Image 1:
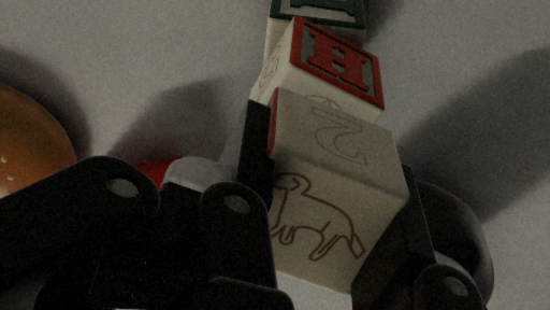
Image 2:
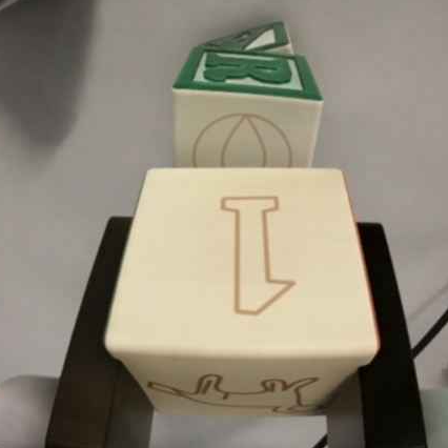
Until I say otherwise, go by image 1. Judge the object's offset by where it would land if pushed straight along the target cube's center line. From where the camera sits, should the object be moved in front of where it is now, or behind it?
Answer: behind
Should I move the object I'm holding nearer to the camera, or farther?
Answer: I should move it farther.
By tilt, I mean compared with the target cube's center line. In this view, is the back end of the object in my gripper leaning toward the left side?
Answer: No
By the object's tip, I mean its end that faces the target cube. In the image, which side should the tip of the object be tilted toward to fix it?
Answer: Right
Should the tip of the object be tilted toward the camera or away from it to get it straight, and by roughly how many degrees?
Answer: Toward the camera, 7.5°
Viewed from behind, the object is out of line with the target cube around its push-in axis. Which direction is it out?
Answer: Counterclockwise
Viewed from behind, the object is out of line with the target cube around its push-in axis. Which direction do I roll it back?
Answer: Clockwise
